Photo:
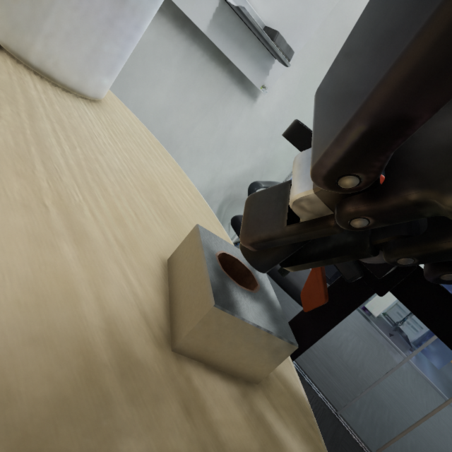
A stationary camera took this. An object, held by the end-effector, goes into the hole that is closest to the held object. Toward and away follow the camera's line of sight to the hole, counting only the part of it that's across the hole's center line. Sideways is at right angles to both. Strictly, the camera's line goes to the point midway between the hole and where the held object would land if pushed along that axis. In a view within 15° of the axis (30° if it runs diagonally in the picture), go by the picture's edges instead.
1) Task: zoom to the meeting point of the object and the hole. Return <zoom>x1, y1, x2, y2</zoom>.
<zoom>180, 220, 280, 320</zoom>
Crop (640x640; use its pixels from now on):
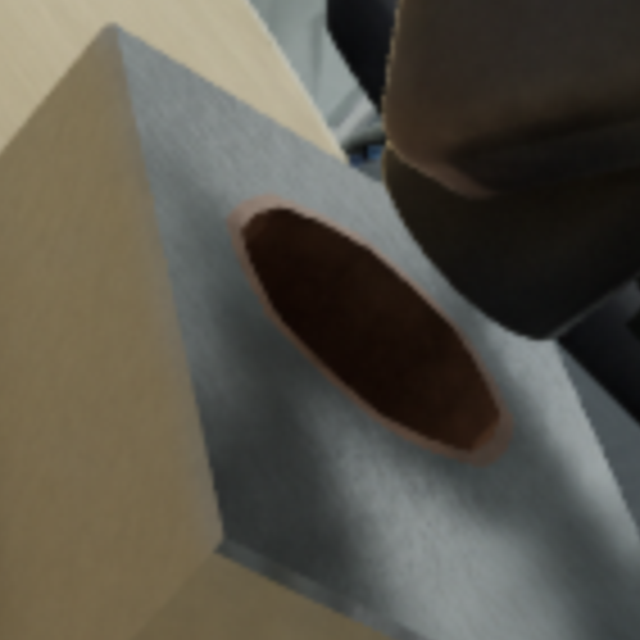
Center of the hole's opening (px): [373, 324]
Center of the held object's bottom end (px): [471, 239]
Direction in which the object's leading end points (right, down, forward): [-0.68, 0.64, 0.36]
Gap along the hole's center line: 8 mm
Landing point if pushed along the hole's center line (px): [384, 333]
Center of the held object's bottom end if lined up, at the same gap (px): [460, 230]
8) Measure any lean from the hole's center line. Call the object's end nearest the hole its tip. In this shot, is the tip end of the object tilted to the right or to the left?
It's tilted to the left.
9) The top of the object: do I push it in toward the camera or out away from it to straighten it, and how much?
Out away from the camera, 3 degrees
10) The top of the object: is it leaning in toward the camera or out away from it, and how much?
In toward the camera, 3 degrees
